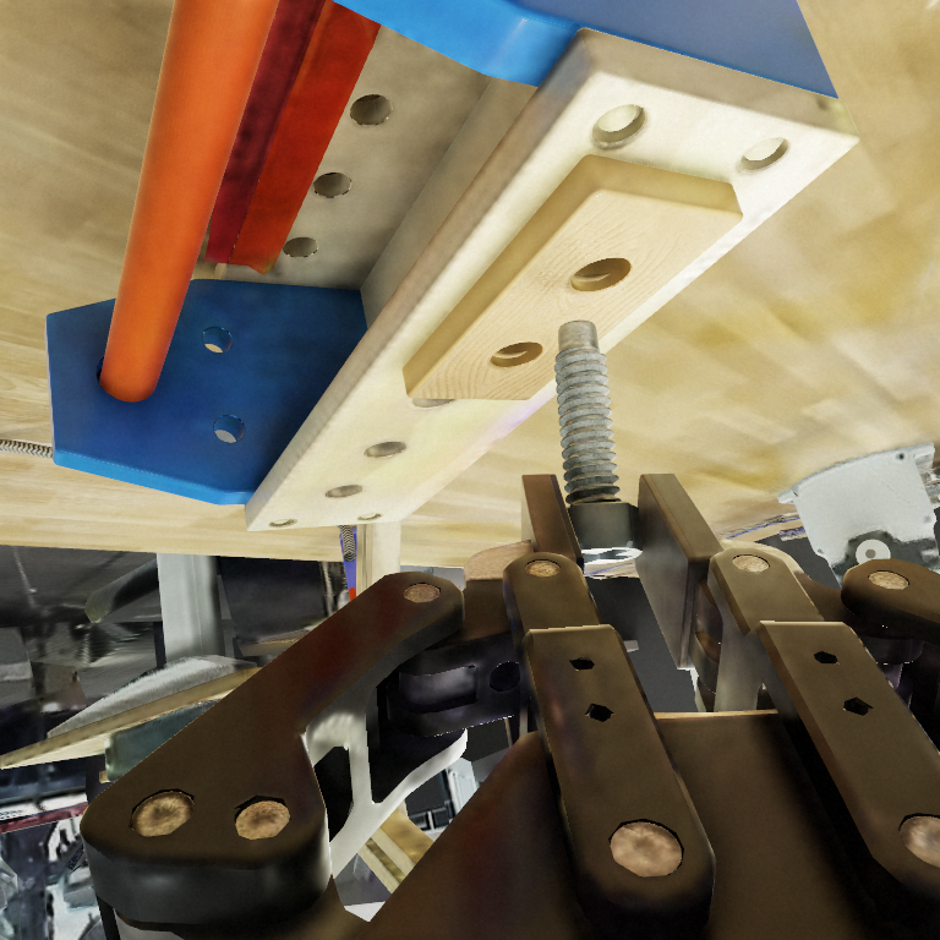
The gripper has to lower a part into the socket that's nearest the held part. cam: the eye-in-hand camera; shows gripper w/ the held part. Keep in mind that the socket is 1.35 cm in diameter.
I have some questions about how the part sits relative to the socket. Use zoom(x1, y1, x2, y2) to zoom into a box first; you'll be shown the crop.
zoom(500, 190, 800, 490)
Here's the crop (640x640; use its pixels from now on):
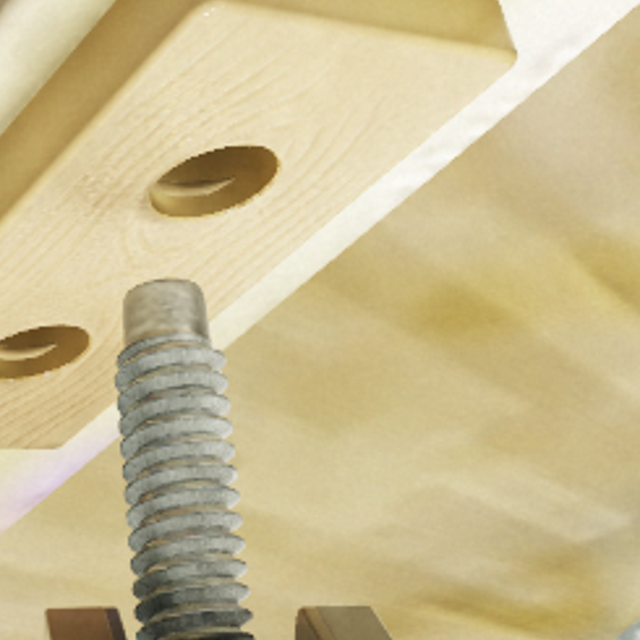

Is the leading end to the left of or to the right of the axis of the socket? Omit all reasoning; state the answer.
Left

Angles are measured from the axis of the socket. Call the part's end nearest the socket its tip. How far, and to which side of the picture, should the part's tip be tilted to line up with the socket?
9° to the left

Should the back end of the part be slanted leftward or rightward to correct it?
It should be slanted rightward.

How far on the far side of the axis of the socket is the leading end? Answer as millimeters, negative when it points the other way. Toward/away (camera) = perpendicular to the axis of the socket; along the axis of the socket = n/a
0.7
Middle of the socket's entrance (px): x=214, y=184
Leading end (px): x=162, y=293
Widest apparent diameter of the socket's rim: 134 px
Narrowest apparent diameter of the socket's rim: 62 px
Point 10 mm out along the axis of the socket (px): x=240, y=269
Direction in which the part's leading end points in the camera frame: [-0.05, -0.96, 0.28]
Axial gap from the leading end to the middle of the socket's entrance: 9.6 mm
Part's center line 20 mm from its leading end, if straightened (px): x=212, y=470
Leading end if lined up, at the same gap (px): x=238, y=265
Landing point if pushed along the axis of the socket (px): x=139, y=212
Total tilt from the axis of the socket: 9 degrees
